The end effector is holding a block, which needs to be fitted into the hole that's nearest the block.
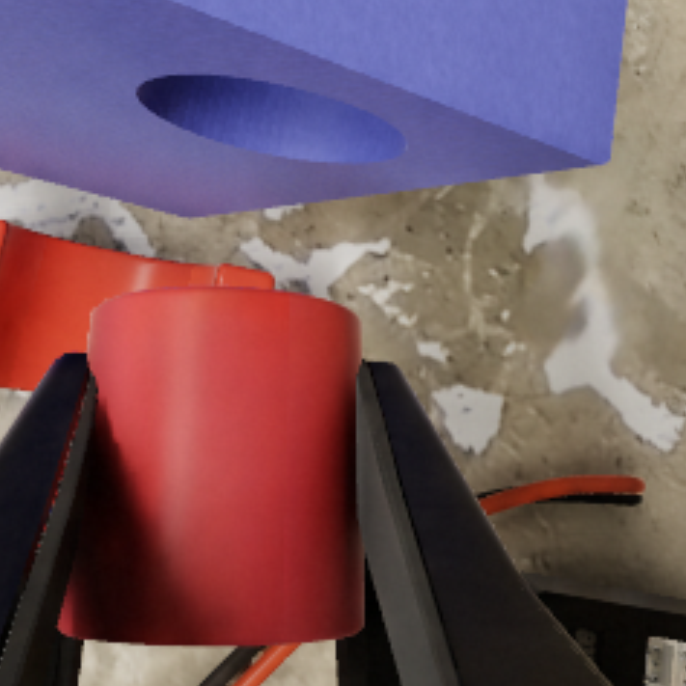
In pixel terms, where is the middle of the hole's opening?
(272, 124)
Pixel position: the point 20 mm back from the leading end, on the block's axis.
(218, 513)
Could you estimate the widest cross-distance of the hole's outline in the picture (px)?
276
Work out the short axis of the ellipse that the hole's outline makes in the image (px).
70
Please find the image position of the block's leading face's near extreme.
(230, 283)
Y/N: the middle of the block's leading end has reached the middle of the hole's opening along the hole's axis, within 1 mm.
no
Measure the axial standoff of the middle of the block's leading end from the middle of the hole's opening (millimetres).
22.5
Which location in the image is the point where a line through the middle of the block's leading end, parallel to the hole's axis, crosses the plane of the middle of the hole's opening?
(268, 124)
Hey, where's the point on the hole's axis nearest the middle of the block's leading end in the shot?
(232, 317)
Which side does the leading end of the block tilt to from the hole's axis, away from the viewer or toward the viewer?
away
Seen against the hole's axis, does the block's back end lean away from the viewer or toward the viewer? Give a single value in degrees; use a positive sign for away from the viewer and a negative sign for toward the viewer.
-10
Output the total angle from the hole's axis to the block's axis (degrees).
13
